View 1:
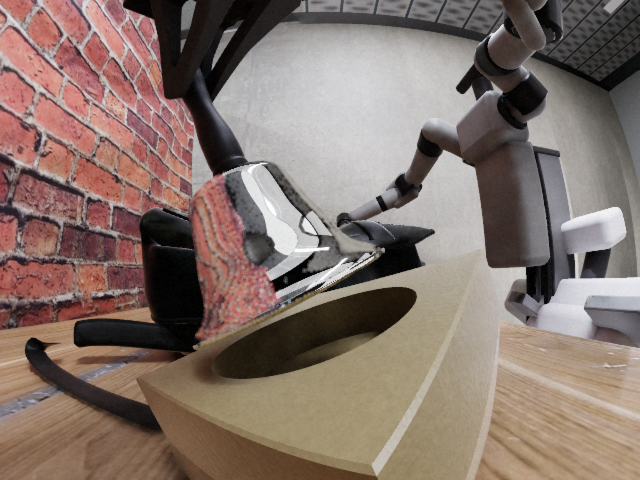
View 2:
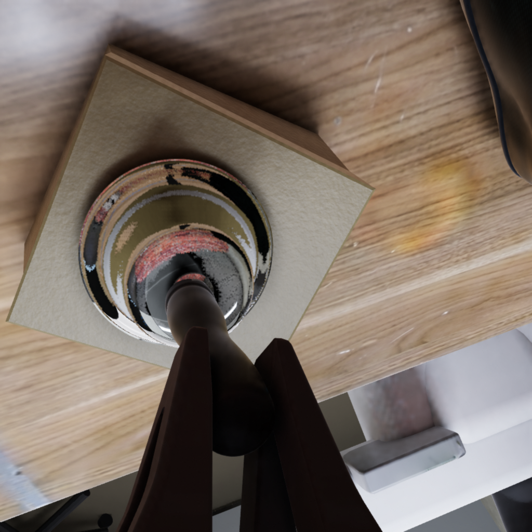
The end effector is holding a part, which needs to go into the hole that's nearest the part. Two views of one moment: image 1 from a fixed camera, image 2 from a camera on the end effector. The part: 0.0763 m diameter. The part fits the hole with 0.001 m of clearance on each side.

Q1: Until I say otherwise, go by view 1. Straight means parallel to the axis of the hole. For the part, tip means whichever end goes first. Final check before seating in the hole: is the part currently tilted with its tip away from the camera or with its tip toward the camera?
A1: It is tilted with its tip 5° toward the camera.
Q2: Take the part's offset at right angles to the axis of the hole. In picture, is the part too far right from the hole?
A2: No
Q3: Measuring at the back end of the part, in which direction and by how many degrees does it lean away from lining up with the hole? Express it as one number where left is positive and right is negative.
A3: +7°
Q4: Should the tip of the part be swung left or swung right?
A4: It should be swung left.
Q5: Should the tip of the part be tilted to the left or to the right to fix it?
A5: The tip should be tilted to the left.
